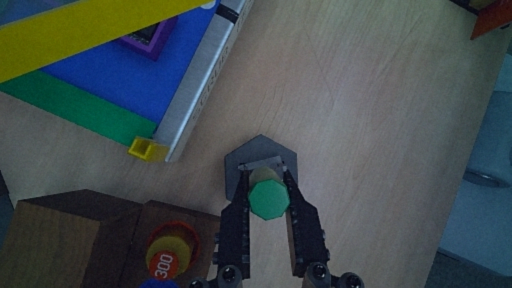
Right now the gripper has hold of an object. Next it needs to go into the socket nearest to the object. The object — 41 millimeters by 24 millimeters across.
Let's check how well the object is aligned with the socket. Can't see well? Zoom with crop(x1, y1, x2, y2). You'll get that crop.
crop(190, 100, 330, 240)
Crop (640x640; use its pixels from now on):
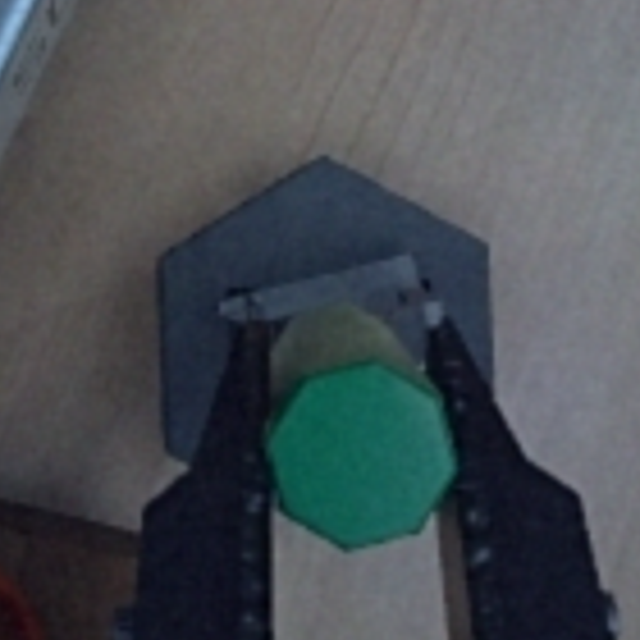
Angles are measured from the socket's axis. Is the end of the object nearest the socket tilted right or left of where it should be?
right
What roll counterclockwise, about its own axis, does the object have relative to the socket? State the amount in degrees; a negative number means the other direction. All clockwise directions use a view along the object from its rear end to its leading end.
12.0
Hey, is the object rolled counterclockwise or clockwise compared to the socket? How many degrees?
counterclockwise, 12.0°
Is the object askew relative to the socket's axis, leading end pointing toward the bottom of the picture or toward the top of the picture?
up
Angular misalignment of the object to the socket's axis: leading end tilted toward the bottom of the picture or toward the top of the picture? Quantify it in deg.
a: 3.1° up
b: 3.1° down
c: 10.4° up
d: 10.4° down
a
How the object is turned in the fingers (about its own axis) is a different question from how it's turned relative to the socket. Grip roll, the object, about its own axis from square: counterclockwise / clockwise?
counterclockwise
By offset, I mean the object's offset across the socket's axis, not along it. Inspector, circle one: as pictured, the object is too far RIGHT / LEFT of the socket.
Left
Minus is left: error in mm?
-1.8 mm
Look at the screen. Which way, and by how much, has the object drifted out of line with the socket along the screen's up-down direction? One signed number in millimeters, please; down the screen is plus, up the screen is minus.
-3.2 mm
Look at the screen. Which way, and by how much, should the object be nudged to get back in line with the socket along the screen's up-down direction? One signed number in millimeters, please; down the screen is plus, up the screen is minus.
+3.2 mm
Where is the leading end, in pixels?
(327, 332)
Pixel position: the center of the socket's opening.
(331, 346)
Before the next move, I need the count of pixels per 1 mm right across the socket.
4.8
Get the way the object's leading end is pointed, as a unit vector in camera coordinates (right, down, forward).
[-0.02, -0.01, 1.00]
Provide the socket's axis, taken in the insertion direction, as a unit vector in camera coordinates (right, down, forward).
[-0.14, 0.05, 0.99]
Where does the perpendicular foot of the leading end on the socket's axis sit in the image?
(336, 348)
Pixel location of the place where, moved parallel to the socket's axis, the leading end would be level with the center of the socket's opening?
(323, 331)
